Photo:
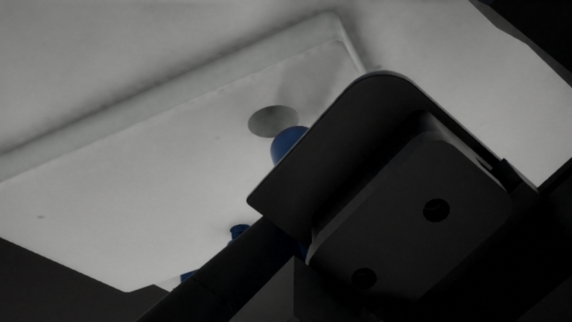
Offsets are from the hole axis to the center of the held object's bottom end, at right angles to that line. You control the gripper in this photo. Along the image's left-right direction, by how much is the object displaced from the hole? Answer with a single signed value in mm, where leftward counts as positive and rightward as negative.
-5.2 mm
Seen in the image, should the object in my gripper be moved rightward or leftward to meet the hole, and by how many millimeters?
Leftward, 5.2 mm
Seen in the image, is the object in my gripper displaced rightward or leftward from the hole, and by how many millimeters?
Rightward, 5.2 mm
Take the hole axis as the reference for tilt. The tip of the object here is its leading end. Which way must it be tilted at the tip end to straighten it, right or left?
right
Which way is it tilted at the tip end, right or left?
left
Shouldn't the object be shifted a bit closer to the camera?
No
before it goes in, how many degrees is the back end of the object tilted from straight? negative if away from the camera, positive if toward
+24.4°
